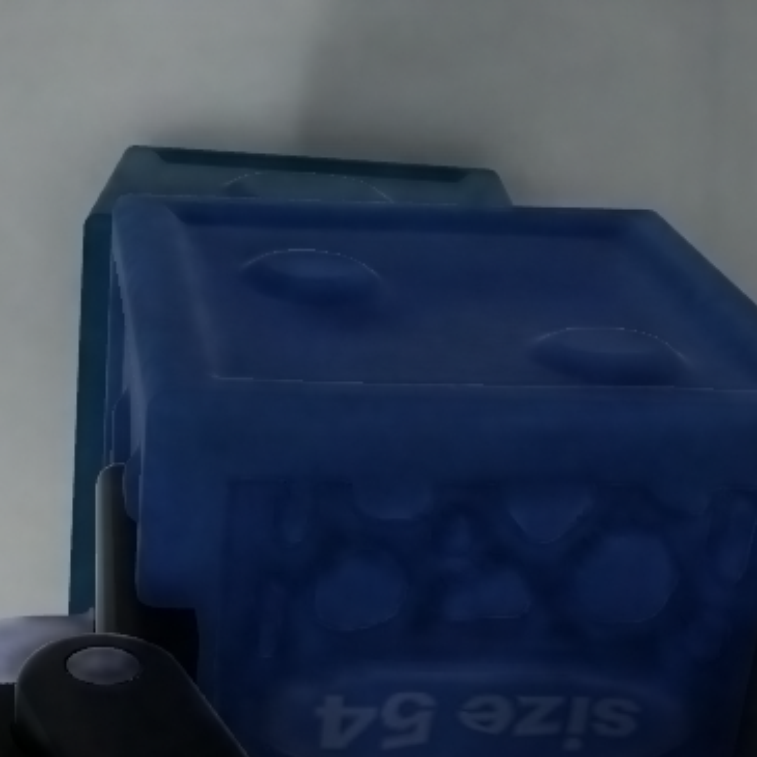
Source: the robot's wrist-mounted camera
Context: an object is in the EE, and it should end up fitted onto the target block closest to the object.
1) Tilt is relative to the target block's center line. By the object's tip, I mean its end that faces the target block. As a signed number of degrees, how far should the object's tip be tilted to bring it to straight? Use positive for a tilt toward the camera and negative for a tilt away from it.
-7°

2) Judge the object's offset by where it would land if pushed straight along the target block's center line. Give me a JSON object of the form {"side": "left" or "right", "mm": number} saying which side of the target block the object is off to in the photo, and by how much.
{"side": "right", "mm": 8}

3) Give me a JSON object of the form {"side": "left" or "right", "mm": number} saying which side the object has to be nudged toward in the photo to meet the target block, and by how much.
{"side": "left", "mm": 8}

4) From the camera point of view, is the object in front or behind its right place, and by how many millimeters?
In front, 11 mm

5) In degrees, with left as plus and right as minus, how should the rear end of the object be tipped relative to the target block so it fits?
+7°

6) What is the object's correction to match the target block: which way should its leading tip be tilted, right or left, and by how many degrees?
Right, 7 degrees
